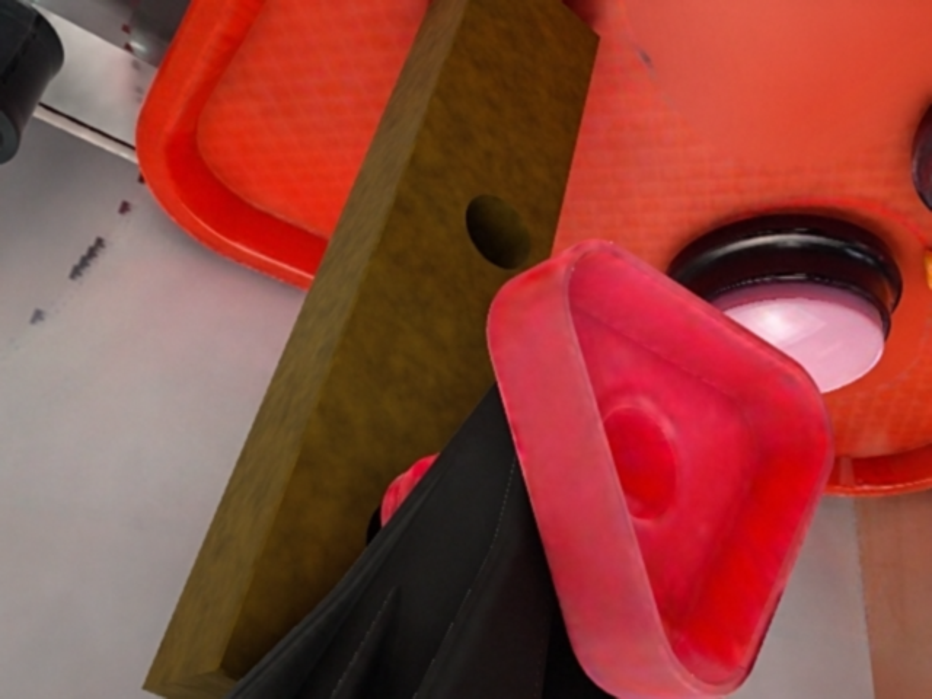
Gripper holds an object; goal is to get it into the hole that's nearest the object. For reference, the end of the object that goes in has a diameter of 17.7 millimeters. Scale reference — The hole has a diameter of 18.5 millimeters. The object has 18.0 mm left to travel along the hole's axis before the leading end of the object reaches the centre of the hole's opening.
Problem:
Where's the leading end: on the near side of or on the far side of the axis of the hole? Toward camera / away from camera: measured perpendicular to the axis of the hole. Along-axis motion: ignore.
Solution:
near side
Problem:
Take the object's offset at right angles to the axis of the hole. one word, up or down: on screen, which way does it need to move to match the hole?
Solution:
down
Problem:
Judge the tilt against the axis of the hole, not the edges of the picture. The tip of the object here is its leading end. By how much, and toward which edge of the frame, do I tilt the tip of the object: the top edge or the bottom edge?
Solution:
4° toward the bottom edge
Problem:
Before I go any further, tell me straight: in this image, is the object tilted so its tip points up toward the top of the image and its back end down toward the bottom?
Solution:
Yes
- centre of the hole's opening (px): [411, 546]
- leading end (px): [418, 521]
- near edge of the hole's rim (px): [369, 562]
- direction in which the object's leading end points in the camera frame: [-0.61, 0.29, 0.73]
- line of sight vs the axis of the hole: 36°
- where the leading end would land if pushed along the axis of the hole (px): [358, 545]
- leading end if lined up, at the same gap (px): [474, 524]
